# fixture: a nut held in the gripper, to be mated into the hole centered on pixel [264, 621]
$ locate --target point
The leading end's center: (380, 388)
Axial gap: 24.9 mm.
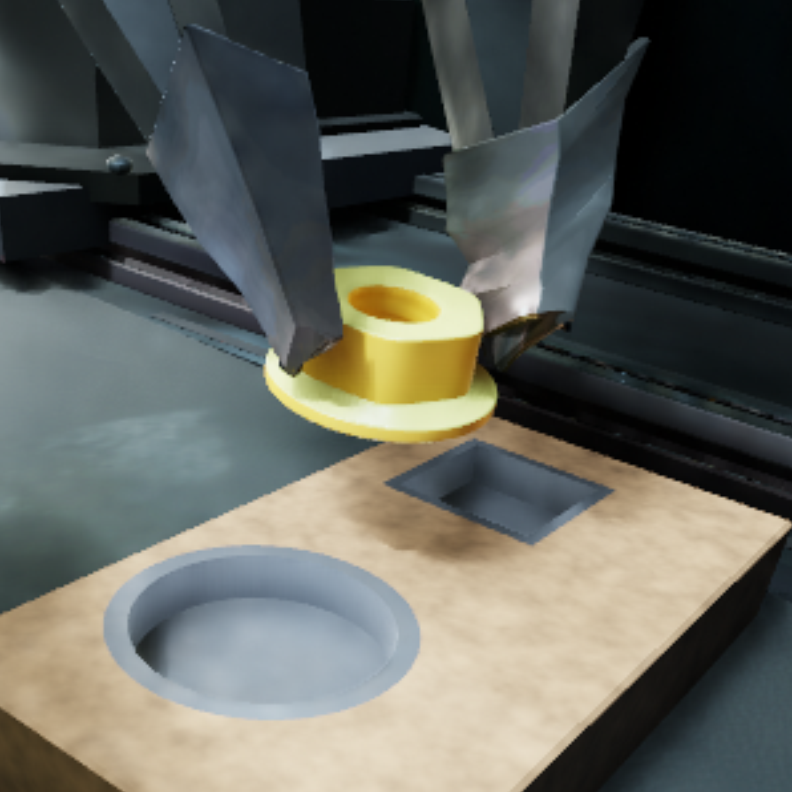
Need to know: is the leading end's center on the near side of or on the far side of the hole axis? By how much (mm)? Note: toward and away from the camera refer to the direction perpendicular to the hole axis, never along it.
far side, 28 mm
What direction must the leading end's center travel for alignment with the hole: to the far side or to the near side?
near side
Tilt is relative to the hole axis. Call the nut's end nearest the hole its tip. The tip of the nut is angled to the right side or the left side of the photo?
It is angled to the left side.
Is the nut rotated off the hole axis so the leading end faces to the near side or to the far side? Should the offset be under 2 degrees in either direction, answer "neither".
far side
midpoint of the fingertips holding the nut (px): (414, 373)
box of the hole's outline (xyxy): [127, 555, 397, 703]
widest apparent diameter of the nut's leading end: 232 px
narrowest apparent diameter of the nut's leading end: 101 px
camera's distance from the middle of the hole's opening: 14.2 cm
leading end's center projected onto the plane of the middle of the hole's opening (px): (364, 537)
